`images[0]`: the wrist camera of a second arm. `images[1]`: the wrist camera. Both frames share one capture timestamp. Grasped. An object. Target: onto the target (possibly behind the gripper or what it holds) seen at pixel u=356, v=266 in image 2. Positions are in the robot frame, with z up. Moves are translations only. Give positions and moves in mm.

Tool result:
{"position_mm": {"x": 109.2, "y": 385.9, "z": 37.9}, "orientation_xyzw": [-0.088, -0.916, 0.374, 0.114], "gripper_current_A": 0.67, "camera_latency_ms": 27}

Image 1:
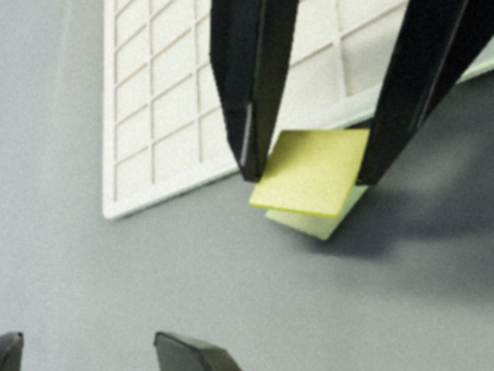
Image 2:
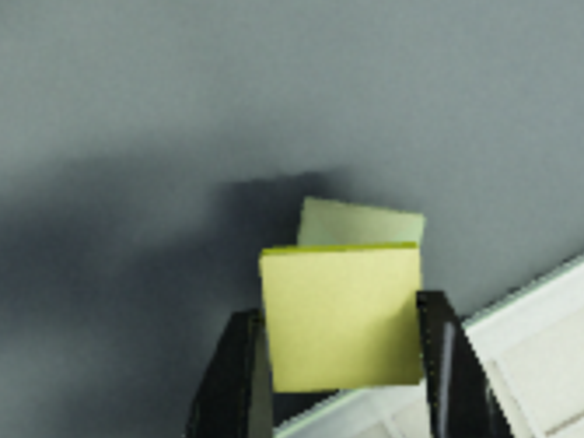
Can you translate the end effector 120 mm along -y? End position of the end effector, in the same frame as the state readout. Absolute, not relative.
{"x": 109.2, "y": 265.9, "z": 37.9}
